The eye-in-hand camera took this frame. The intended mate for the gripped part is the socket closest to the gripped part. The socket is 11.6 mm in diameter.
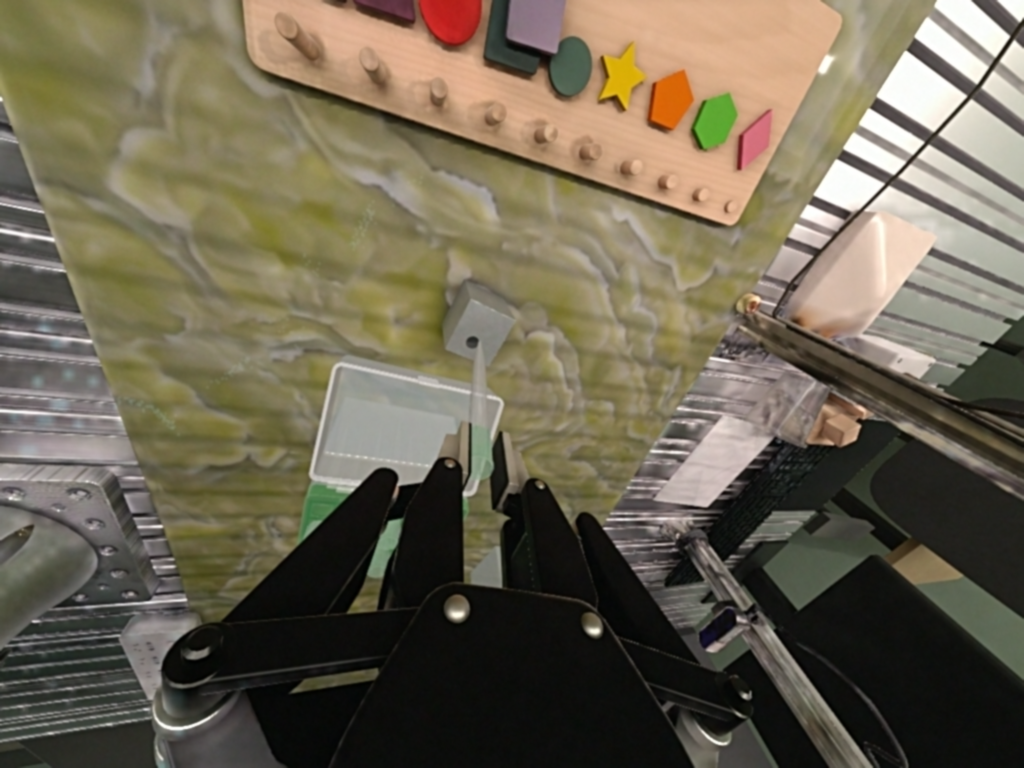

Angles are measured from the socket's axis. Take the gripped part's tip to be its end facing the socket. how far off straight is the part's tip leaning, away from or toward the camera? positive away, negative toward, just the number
+4.8°
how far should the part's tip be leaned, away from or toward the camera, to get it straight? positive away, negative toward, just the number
-4.8°
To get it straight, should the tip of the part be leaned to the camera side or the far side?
Lean it 4.8° to the camera side.
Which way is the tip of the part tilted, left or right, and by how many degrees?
Right, 7.0 degrees
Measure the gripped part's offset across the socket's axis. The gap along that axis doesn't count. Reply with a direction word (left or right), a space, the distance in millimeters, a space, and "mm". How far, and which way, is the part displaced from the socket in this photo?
right 6 mm
